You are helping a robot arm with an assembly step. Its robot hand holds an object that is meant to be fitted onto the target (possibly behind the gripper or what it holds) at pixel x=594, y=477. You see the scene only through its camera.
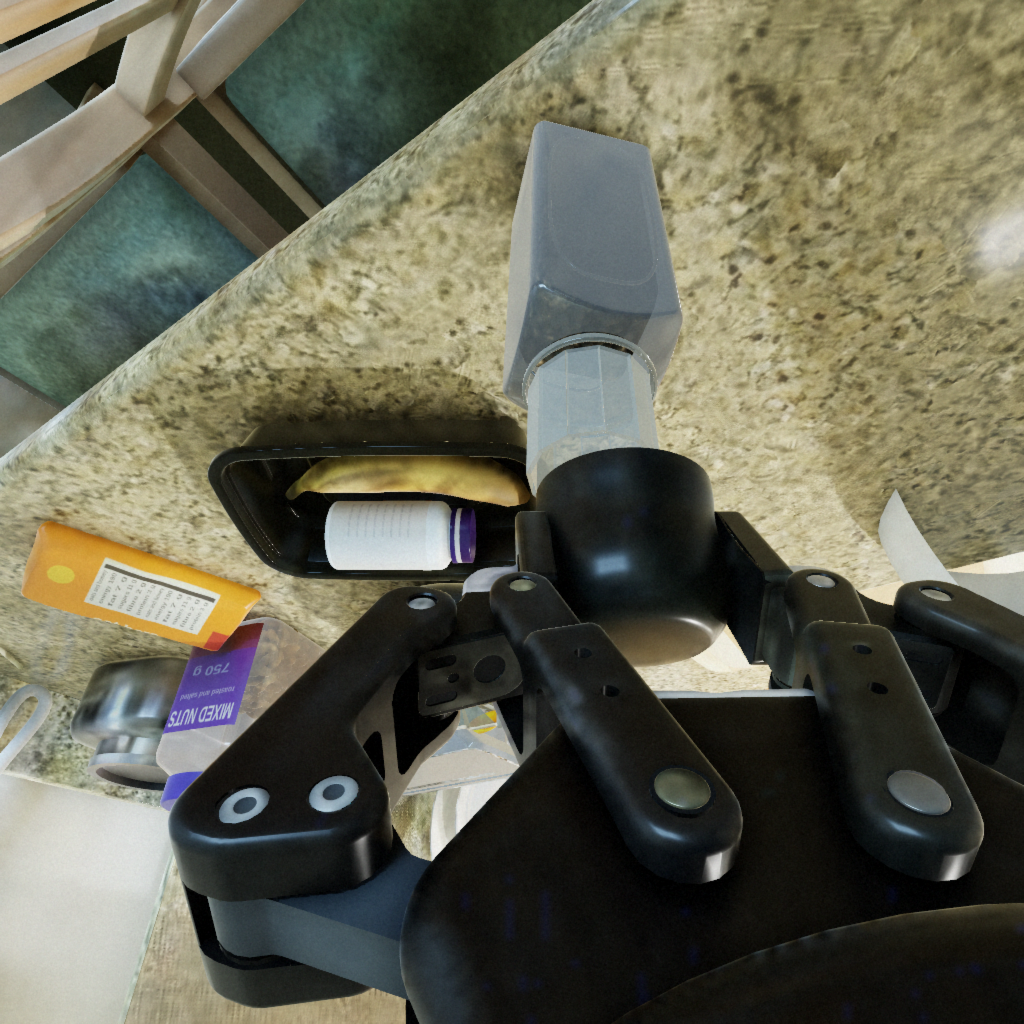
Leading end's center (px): (622, 497)
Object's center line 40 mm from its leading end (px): (632, 641)
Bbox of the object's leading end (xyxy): [536, 447, 711, 536]
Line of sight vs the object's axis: 59°
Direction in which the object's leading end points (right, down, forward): [0.02, -0.87, 0.49]
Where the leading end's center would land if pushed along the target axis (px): (617, 448)

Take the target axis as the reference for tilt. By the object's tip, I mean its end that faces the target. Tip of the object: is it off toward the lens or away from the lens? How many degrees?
Toward the lens, 7°

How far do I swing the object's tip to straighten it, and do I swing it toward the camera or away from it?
7°, away from the camera

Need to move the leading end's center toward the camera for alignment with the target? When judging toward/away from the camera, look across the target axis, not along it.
No

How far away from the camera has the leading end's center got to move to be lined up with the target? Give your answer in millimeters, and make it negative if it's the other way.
12

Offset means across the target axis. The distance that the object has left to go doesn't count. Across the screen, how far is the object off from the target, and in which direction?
7 mm to the right

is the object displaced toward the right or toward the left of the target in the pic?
toward the right
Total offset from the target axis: 14 mm
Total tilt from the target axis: 7°
